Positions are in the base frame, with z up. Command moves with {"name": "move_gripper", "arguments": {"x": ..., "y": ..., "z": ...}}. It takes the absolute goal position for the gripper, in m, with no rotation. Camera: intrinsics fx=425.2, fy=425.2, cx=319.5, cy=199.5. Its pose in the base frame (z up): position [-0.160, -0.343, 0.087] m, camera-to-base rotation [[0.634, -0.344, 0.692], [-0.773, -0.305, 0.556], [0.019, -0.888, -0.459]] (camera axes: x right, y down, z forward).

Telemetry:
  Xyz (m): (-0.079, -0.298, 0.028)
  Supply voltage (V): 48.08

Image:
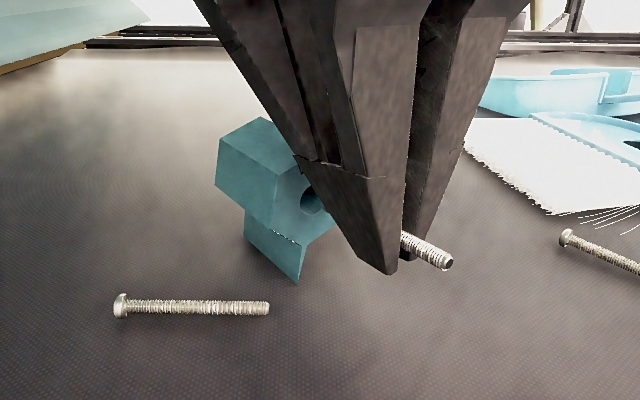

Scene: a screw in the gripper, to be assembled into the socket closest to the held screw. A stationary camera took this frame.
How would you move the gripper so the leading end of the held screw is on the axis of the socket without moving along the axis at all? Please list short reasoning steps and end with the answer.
Now at (-0.079, -0.298, 0.028)
Move by (-0.001, 0.000, -0.002)
x: -0.079 - 0.001 = -0.080
y: -0.298 + 0.000 = -0.298
z: 0.028 - 0.002 = 0.026
Answer: {"name": "move_gripper", "arguments": {"x": -0.080, "y": -0.298, "z": 0.026}}
